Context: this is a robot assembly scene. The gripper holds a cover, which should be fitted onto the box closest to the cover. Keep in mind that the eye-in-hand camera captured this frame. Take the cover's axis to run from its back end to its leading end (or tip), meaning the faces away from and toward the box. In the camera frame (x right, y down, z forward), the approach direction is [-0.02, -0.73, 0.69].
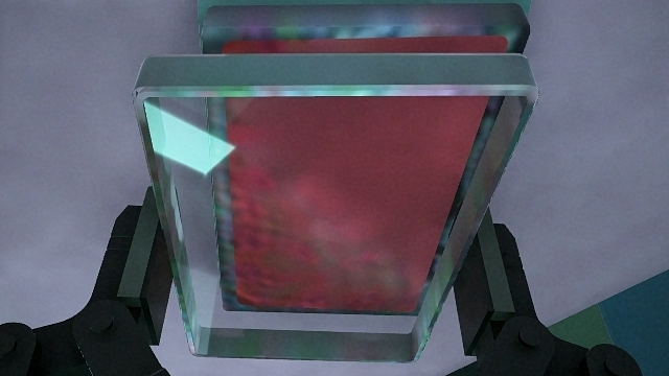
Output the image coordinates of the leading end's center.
(316, 230)

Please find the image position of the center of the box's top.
(340, 204)

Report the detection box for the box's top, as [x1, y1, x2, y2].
[191, 9, 533, 317]

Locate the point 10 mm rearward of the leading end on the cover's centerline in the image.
(315, 261)

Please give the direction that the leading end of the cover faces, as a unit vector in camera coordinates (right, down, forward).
[-0.01, -0.77, 0.64]

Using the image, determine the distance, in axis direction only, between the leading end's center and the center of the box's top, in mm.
10.7

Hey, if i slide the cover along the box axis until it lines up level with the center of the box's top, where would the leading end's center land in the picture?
(316, 202)

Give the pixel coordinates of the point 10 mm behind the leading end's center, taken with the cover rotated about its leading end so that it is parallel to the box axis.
(316, 259)

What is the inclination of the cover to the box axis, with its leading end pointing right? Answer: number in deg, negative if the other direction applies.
1

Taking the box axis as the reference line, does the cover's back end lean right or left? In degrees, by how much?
1 degree left

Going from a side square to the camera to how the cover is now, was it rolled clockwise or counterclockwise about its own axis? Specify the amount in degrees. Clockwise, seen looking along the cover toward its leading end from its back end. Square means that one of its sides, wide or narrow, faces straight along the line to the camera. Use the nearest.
3 degrees clockwise

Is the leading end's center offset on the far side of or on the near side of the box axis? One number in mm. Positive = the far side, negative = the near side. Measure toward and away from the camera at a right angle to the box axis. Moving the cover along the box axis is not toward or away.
-1.3

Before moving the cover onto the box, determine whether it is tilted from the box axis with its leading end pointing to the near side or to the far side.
near side

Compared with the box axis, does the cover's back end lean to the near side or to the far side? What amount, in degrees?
4 degrees to the far side

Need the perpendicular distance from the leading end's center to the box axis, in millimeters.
7.3
